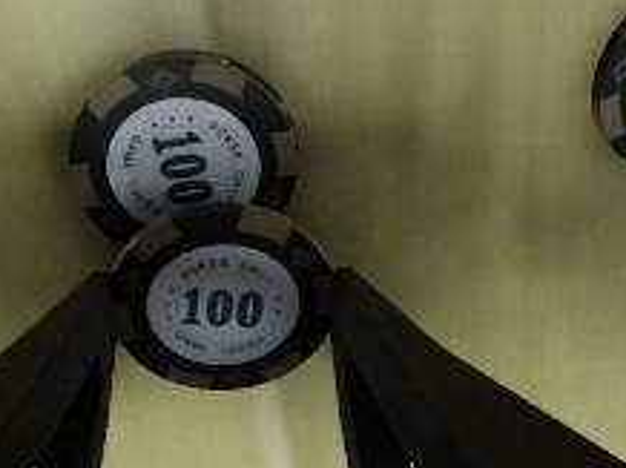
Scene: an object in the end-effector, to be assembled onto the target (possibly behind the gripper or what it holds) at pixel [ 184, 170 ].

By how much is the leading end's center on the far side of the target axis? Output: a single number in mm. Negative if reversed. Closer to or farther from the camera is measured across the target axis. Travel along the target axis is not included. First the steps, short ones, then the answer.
Leading end at (223, 296), target at (184, 170)
Gap along the axis ≈ 8.3 mm
Pushed straight on, it lands at (223, 269)
Its miss has a component of 97.6 px to the far side
Scale that way ≈ 4.63 px/mm
Offset = 97.6 / 4.63 = 21.1 mm
Final answer: 21.1
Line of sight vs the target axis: 27°
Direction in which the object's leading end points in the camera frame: [-0.06, -0.47, 0.88]
